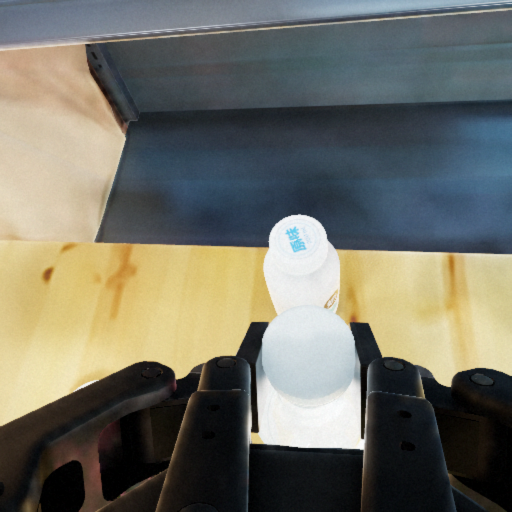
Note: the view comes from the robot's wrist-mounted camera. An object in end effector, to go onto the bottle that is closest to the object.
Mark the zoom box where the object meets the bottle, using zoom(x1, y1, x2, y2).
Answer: zoom(230, 260, 400, 430)
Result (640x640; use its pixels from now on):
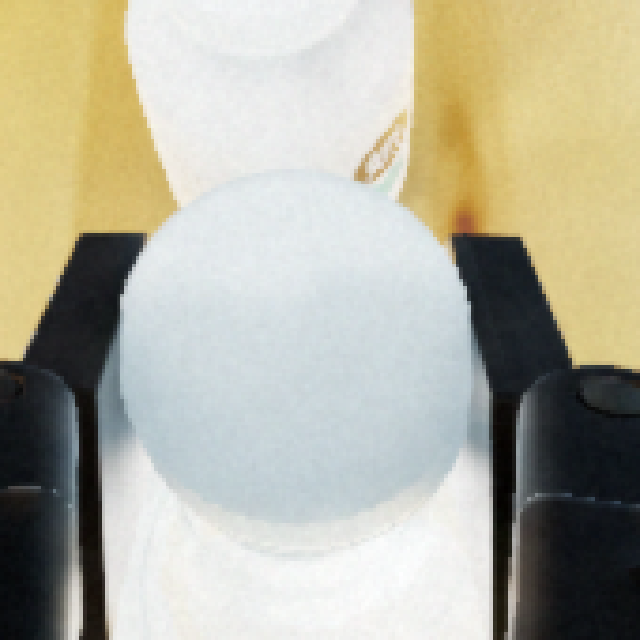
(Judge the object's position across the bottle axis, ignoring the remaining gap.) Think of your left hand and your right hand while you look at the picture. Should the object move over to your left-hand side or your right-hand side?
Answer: It should move over to the left-hand side.
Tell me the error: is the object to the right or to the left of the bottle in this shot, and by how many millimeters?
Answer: To the right, 2 millimeters
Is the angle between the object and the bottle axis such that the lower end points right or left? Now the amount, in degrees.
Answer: right, 0.4°
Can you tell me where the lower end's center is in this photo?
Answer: [299, 377]
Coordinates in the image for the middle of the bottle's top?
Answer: [289, 446]
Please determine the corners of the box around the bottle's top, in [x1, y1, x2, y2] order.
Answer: [172, 329, 409, 570]
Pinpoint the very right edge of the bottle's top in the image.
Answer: [409, 442]
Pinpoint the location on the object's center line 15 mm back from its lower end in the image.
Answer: [290, 333]
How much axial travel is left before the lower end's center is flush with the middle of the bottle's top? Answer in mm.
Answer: Unclear when looking along the axis: about 13 to 31 mm. A look from the side would settle it.
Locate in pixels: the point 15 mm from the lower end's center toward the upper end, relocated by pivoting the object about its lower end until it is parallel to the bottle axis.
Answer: [292, 336]
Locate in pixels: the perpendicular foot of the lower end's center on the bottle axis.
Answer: [274, 385]
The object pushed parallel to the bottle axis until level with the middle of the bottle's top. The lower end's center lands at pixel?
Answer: [311, 439]
